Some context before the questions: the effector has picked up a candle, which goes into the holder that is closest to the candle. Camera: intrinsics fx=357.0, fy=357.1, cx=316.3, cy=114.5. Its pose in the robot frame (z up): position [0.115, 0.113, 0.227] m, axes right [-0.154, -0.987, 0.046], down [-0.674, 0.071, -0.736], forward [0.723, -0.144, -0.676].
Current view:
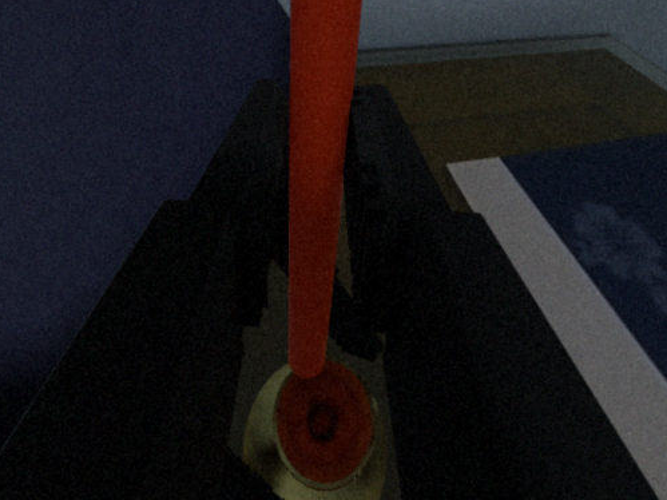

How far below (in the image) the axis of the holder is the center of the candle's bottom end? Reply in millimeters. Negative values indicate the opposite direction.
-10.6
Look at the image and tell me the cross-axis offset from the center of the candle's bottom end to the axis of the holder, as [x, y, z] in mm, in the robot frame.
[-11.5, -5.1, 0.0]
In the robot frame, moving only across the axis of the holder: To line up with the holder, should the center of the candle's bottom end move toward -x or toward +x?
-x
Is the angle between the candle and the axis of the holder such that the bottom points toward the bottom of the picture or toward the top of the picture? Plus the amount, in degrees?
11° down
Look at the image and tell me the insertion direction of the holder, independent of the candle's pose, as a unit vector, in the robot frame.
[0.00, 0.00, -1.00]
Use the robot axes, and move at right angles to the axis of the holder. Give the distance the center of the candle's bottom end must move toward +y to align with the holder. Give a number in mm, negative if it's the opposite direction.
-5.1
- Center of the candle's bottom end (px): (306, 358)
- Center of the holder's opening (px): (324, 415)
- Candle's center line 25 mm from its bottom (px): (309, 313)
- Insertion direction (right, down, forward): [-0.05, 0.74, 0.68]
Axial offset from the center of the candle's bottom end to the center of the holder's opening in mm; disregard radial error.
Unclear when looking along the axis: about 17 to 34 mm. A look from the side would settle it.
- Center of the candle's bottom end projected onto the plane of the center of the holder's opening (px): (304, 377)
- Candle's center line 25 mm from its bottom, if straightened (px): (309, 332)
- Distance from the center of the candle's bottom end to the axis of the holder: 12.6 mm
